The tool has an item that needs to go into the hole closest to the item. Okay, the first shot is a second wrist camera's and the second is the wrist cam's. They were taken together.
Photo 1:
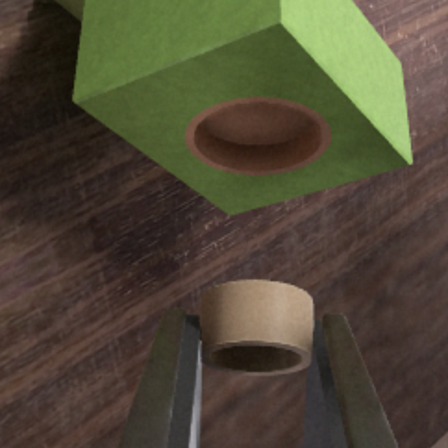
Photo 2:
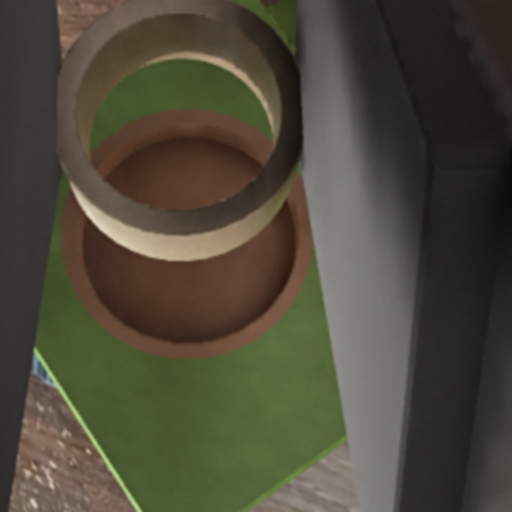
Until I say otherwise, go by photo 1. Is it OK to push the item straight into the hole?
Yes. It's lined up and straight, so slide it straight in.
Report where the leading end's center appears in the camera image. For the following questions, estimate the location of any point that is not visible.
[256, 300]
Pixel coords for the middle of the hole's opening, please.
[257, 139]
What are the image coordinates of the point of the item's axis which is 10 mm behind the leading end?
[255, 354]
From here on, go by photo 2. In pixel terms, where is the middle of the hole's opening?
[187, 230]
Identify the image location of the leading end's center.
[181, 146]
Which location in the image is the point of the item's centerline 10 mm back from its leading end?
[179, 112]
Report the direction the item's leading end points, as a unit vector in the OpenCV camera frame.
[0.01, 0.26, 0.97]
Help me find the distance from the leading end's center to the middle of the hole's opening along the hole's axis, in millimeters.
34 mm
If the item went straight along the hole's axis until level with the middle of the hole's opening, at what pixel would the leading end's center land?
[190, 217]
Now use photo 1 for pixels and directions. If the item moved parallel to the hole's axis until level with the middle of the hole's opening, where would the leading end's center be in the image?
[255, 143]
